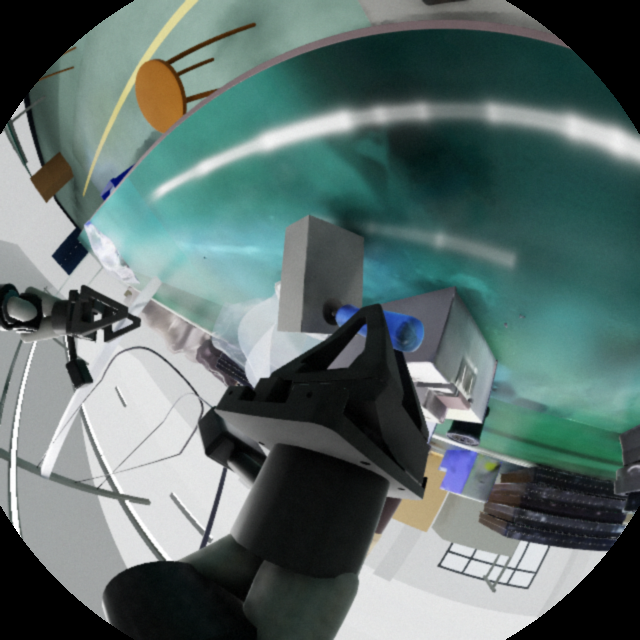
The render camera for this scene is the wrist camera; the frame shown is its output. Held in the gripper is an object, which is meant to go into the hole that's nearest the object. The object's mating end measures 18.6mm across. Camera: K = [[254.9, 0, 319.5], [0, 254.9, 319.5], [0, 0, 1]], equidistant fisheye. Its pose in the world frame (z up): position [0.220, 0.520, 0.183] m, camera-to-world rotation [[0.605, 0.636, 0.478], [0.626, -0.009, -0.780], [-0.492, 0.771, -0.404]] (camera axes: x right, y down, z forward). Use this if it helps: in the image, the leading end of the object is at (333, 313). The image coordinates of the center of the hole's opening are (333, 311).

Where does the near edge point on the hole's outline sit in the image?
(322, 311)
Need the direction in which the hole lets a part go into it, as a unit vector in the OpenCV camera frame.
[-0.63, 0.01, 0.78]
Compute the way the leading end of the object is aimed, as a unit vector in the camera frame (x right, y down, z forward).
[-0.49, -0.17, 0.86]
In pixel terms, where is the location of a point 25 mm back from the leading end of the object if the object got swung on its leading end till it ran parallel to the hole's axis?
(355, 312)
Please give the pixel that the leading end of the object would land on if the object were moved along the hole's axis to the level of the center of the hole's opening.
(331, 313)
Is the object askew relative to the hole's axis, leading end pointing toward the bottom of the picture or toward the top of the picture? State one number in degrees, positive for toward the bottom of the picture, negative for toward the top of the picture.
-10
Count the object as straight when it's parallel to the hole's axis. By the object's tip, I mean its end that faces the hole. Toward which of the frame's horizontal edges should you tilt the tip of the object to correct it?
Toward the bottom edge
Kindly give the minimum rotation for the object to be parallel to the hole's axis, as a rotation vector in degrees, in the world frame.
[-14, 0, 0]
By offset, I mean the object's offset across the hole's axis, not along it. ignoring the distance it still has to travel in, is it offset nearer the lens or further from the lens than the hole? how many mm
nearer the lens, 2.2 mm
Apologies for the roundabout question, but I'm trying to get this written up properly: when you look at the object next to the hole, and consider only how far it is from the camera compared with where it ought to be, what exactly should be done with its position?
Move it farther from the camera
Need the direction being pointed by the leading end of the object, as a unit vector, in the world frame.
[0.01, -0.97, -0.23]
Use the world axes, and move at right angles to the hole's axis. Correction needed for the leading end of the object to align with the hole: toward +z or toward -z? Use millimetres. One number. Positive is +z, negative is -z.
-2.8
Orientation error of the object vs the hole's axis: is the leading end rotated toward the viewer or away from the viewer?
Away
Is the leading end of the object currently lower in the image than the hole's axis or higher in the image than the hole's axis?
Lower
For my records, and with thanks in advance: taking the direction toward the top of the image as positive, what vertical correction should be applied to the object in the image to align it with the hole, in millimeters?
+1.7 mm
